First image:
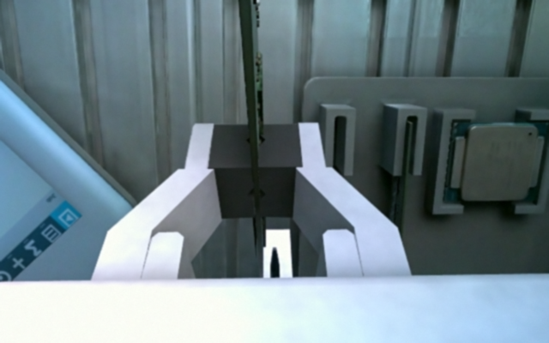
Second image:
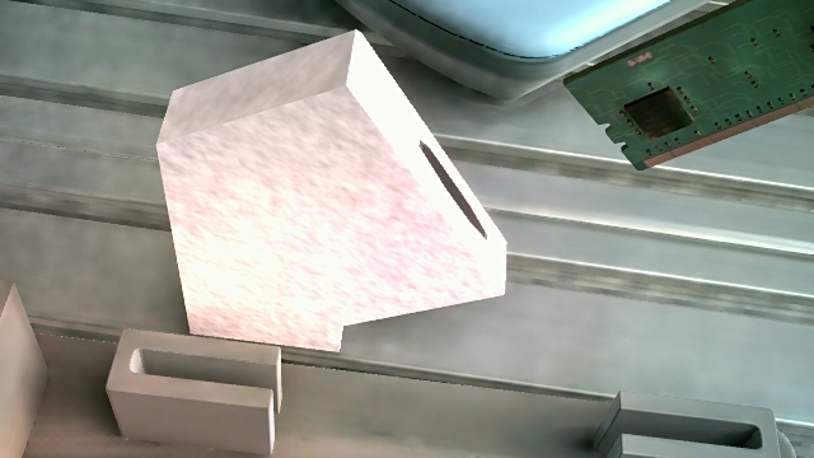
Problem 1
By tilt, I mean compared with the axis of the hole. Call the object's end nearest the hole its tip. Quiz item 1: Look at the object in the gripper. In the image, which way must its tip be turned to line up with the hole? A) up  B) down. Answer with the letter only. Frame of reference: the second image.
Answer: A
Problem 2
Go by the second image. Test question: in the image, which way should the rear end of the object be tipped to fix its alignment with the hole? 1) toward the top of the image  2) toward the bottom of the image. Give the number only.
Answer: 2
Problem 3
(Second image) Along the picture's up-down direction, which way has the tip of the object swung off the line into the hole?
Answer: Downward
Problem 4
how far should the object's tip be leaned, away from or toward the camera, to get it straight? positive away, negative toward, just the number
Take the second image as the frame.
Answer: -8°
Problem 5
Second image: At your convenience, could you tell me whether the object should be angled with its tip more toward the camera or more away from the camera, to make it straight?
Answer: Toward
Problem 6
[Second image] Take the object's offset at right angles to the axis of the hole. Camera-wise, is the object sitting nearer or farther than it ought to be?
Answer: farther
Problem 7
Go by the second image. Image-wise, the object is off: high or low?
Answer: High
